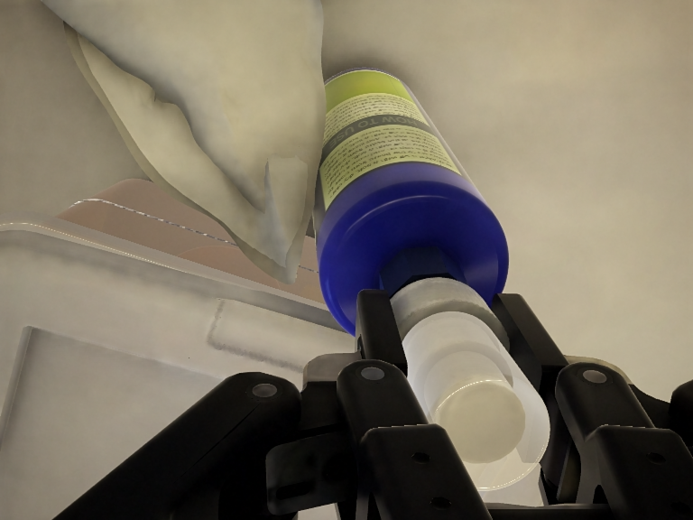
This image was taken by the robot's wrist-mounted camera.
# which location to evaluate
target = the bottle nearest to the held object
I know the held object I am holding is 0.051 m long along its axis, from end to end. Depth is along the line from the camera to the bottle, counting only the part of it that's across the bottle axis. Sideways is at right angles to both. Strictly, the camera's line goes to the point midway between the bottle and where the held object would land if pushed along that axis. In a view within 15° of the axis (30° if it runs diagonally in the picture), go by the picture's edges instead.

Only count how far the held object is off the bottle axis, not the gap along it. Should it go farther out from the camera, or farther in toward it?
Farther in toward the camera, 3.2 mm.
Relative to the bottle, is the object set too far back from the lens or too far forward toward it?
Too far back from the lens, 3.2 mm.
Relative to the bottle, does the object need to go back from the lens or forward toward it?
Forward toward the lens, 3.2 mm.
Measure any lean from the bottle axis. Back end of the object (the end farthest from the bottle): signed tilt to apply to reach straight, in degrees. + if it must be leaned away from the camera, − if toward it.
13°
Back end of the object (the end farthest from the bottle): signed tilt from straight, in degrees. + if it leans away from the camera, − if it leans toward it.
-13°
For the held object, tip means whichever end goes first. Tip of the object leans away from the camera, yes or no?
Yes
